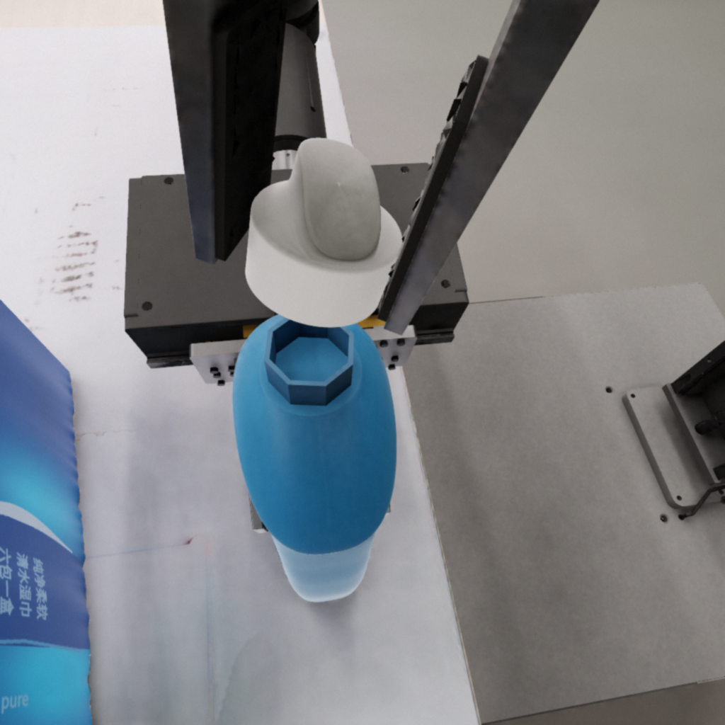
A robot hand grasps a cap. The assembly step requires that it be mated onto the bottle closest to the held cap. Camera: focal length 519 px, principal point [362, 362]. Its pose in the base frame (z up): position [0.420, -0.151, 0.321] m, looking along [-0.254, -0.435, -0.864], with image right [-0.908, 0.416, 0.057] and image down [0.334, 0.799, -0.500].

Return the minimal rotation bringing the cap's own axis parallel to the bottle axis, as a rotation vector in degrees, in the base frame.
[-7, 16, 0]
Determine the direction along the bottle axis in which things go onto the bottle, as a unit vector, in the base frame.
[0.00, 0.00, -1.00]
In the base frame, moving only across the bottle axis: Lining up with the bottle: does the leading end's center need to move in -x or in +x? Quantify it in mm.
+x, 1.5 mm
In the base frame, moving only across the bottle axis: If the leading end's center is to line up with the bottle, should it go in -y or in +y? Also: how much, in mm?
-y, 2.0 mm
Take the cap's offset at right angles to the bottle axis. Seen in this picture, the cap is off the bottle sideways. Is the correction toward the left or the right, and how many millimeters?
Toward the left, 2.1 mm
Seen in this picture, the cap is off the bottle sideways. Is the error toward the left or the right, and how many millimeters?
Toward the right, 2.1 mm
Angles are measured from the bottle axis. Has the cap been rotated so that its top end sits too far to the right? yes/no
yes
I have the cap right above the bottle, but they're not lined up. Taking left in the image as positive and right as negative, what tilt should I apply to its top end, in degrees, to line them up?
13°
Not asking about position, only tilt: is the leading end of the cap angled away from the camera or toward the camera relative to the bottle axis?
toward
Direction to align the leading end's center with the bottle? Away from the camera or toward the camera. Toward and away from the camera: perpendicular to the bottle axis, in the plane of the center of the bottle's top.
away
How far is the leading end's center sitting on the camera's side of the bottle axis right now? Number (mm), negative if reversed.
+1.3
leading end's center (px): [314, 279]
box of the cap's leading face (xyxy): [245, 237, 379, 327]
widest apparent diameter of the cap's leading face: 138 px
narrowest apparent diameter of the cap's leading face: 84 px
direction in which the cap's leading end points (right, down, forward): [-0.26, 0.66, 0.70]
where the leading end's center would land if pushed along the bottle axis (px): [317, 350]
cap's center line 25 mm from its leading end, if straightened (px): [312, 194]
